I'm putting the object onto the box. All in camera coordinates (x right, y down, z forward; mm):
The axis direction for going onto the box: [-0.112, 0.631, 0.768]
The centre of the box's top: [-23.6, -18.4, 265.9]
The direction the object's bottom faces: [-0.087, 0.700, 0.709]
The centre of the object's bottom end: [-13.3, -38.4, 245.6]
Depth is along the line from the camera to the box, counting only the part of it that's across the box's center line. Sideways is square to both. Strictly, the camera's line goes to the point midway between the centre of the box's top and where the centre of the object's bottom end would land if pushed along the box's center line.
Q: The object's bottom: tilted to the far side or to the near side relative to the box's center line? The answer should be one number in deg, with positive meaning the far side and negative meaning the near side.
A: -5
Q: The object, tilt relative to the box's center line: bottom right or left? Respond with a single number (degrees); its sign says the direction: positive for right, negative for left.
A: 1
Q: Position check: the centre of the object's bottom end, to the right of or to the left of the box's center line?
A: Right
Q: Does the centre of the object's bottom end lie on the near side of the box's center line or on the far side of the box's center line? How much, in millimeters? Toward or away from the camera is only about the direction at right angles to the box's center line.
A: 3 mm to the far side
